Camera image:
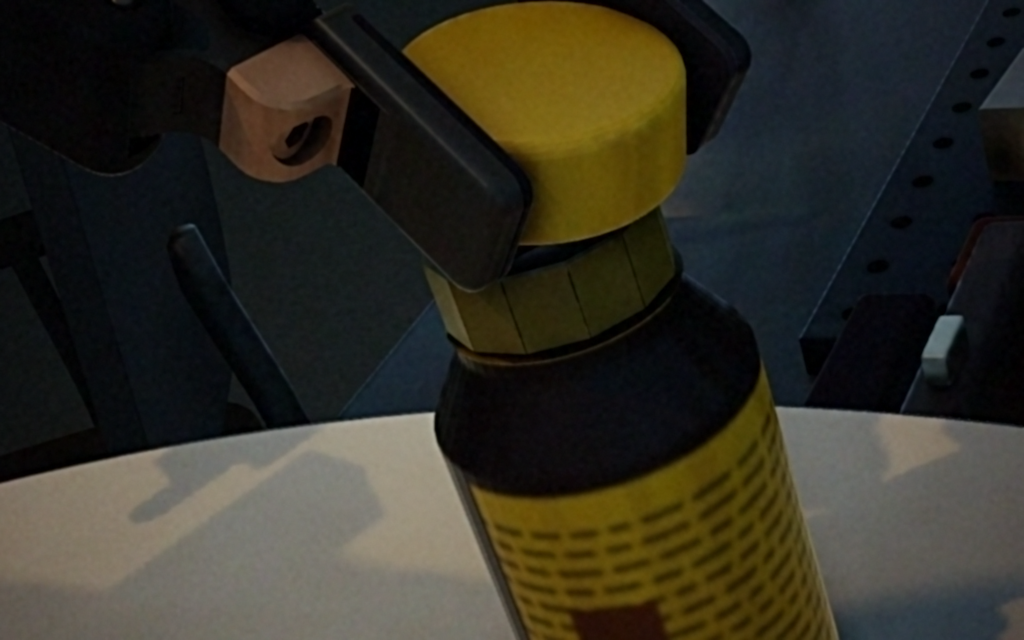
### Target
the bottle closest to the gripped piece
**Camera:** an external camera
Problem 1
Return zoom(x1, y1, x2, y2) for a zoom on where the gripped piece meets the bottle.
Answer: zoom(360, 0, 860, 500)
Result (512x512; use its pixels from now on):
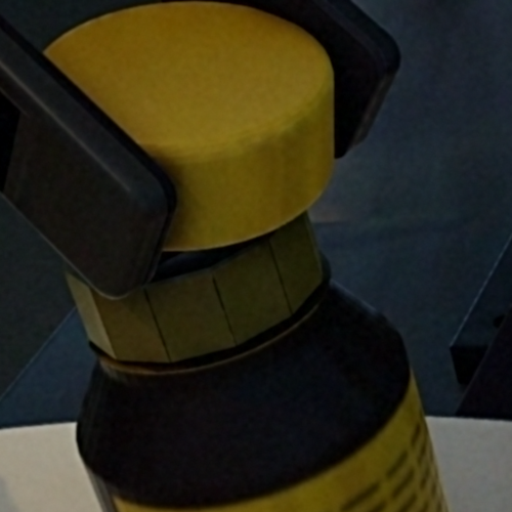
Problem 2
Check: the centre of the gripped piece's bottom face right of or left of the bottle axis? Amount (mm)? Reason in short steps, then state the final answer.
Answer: Leading end at [184, 170], bottle at [179, 221]
Gap along the axis ≈ 8.1 mm
Pushed straight on, it lands at [201, 220]
Its miss has a component of 20.2 px right
Scale that way ≈ 6.98 px/mm
Offset = 20.2 / 6.98 = 2.9 mm
Answer: right, 2.9 mm
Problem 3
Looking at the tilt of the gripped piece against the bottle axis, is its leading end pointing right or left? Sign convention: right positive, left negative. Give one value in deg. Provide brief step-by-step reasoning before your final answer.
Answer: Leading end at [184, 170]
10 mm back along its center line: [180, 109]
If it were straight, that would be at [163, 107]
The difference has a component of 14.9 px right
At about 7.28 px/mm, that's 14.9 / 7.28 = 2.0 mm
Its back end leans asin(2.0 / 10) = 12° that way, so its leading end points left
Answer: -12
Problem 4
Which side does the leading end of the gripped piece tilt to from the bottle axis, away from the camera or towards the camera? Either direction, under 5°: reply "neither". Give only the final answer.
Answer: away
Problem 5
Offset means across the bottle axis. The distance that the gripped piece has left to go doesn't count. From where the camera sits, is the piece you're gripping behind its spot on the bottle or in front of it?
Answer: In front
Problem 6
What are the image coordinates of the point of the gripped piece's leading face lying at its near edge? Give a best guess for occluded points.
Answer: [207, 255]
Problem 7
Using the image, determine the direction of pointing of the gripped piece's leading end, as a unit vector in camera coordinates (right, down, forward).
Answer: [0.07, 0.78, 0.62]
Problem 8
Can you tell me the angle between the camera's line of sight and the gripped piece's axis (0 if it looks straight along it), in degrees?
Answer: 57°
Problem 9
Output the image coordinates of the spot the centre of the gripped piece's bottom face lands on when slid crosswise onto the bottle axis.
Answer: [163, 172]
